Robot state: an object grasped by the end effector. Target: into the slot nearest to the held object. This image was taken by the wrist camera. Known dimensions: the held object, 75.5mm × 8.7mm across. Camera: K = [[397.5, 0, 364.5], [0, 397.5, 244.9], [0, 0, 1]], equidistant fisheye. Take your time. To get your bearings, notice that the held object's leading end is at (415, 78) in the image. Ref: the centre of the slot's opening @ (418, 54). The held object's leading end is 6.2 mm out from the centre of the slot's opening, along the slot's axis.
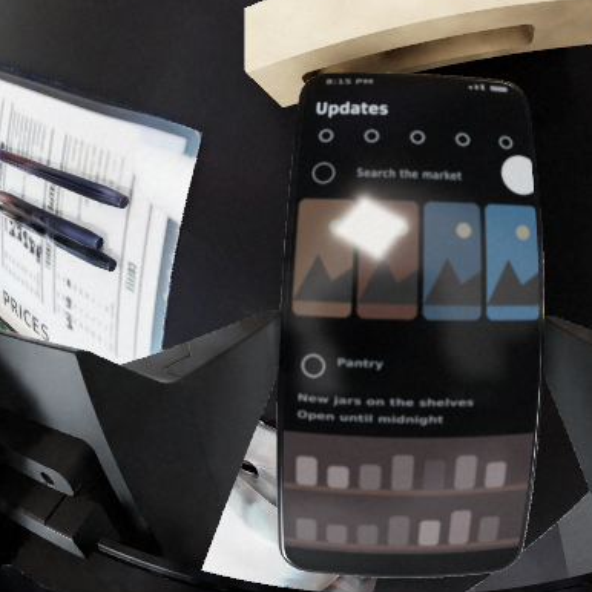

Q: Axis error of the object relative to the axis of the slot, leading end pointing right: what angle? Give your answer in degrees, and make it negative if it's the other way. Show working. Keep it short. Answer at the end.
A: Leading end at (415, 78)
50 mm back along its center line: (416, 222)
If it were straight, that would be at (445, 222)
The difference has a component of 28.0 px left
At about 3.4 px/mm, that's 28.0 / 3.4 = 8.2 mm
Its rear end leans asin(8.2 / 50) = 9° that way, so its leading end points right
=> 9

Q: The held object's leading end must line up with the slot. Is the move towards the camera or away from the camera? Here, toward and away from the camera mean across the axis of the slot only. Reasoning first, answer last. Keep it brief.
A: Leading end at (415, 78), slot at (418, 54)
Gap along the axis ≈ 6.2 mm
Pushed straight in, it lands at (411, 63)
Its miss has a component of 7.0 px away from the camera
Scale that way ≈ 1.63 px/mm
Offset = 7.0 / 1.63 = 4.3 mm
=> towards

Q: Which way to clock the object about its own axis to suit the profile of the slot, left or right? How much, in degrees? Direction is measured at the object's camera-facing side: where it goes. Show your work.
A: Across its leading end, its midline runs from (315, 77) to (511, 85)
Matched to the slot, that would run from (321, 88) to (514, 73)
So it's rolled about 13° right
=> left, 13°

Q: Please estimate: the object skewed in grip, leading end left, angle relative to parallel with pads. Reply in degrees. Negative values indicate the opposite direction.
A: 0

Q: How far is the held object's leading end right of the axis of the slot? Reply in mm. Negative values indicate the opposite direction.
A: -3.0

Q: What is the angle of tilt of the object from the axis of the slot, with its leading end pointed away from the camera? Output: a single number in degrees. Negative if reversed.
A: 4

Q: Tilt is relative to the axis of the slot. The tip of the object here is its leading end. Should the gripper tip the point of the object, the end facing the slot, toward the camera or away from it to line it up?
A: Toward the camera

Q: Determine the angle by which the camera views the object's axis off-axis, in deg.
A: 55°

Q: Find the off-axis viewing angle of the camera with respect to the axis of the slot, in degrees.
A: 56°

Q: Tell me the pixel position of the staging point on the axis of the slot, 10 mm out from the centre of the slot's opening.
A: (424, 79)

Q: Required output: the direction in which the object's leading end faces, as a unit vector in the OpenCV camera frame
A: [0.04, -0.98, 0.19]

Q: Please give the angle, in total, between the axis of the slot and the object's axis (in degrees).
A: 10°
